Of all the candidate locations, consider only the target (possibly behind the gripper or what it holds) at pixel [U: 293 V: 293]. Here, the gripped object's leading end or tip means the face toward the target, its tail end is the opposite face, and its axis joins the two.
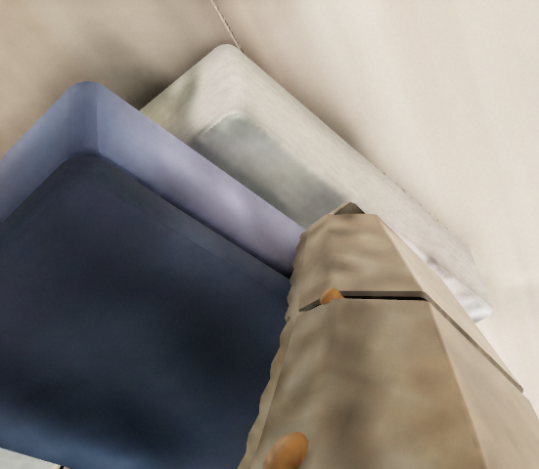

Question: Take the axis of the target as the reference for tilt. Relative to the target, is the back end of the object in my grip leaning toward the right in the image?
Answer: Yes

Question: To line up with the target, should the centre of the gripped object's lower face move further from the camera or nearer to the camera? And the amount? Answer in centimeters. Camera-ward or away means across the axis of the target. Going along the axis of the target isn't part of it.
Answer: further, 0.91 cm

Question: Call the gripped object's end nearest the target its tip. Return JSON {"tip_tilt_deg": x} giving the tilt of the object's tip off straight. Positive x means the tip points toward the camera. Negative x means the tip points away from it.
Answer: {"tip_tilt_deg": -6}

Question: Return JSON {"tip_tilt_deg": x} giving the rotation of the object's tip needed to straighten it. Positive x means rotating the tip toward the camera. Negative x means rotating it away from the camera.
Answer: {"tip_tilt_deg": 6}

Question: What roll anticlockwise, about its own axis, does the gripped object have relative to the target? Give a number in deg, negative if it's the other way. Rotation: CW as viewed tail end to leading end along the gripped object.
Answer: 1

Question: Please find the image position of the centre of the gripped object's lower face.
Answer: [232, 317]

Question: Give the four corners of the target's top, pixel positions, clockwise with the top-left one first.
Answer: [29, 267], [239, 104], [498, 314], [324, 405]

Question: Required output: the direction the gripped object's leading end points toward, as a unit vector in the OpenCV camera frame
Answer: [-0.23, -0.67, 0.71]

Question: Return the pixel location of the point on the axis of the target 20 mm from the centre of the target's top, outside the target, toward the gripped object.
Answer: [305, 362]

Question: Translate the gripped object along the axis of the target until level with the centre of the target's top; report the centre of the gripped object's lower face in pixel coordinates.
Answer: [229, 280]
